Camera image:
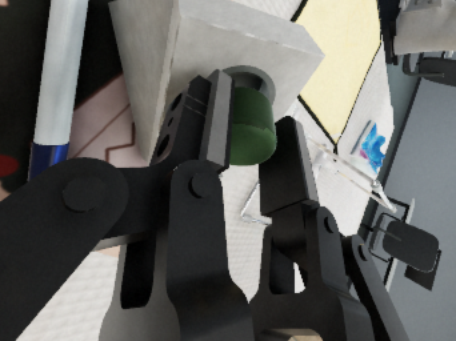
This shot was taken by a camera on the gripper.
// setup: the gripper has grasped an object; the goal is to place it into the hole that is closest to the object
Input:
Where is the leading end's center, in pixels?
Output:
(238, 111)
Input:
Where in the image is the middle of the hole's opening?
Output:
(237, 100)
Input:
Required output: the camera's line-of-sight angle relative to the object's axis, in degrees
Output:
47
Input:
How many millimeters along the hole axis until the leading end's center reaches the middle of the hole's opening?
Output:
5.1 mm
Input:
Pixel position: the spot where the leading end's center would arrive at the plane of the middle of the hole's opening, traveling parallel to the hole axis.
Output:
(236, 103)
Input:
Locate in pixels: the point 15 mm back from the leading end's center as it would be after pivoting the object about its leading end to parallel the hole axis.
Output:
(246, 139)
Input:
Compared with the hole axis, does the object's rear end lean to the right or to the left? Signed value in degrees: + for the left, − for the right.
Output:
+12
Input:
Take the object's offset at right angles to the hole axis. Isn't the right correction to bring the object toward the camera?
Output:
Yes
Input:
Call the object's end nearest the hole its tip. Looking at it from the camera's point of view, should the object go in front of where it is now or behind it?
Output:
front
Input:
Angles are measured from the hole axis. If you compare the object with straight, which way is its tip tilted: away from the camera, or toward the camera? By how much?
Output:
Away from the camera, 3 degrees
